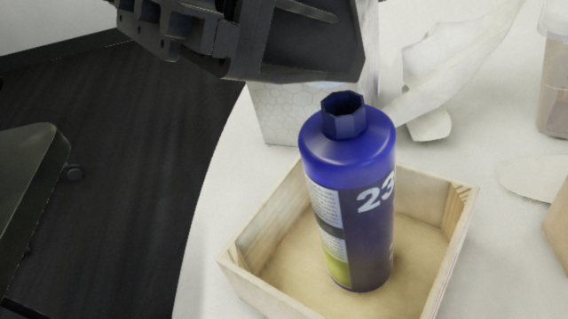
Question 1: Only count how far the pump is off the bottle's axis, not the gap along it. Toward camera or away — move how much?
13.7 mm toward the camera.

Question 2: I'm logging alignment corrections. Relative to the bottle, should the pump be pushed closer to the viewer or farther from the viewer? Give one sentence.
It should be pushed closer to the viewer.

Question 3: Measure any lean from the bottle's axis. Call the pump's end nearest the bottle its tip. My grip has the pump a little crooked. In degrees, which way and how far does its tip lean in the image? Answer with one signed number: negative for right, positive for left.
-2.3°

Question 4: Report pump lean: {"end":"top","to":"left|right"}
{"end":"top","to":"left"}

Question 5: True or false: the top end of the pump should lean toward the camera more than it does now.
True

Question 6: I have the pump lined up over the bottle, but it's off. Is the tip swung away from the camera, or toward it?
Toward the camera.

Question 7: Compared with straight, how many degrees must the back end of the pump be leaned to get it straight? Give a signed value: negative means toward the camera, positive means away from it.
-2.1°

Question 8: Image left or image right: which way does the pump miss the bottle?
Image left

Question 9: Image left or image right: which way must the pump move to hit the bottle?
Image right
